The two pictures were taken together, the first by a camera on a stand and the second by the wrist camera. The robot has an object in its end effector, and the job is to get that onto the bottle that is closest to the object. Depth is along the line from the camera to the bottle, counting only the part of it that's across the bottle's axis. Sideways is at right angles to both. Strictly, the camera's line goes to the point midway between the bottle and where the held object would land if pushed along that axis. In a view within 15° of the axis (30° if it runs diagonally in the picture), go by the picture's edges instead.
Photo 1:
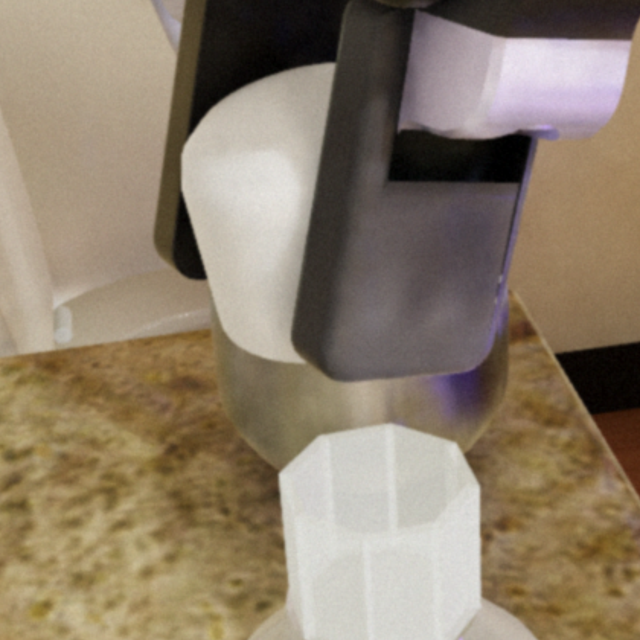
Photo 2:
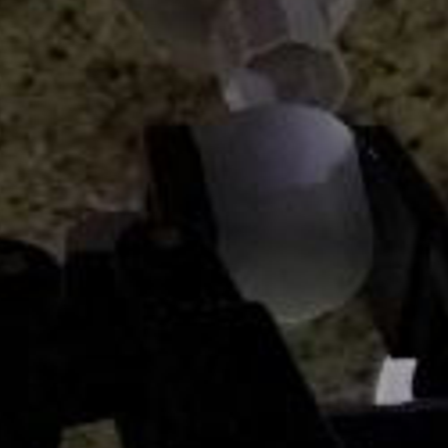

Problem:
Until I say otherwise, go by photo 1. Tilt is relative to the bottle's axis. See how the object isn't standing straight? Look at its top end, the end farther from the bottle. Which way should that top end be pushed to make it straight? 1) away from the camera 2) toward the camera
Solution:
1
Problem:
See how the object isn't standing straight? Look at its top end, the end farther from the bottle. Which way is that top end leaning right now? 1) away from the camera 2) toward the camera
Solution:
2
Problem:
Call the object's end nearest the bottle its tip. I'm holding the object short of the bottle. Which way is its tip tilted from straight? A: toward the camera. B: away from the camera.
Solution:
B
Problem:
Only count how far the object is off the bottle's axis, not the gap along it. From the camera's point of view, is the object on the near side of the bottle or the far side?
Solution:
The far side.
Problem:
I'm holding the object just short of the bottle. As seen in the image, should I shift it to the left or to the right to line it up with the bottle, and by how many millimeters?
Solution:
To the right, 2.8 mm
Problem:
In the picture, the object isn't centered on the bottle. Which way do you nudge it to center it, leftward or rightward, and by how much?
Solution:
Rightward, 2.8 mm
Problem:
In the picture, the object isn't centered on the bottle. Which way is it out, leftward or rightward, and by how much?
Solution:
Leftward, 2.8 mm
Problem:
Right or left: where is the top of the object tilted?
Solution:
left
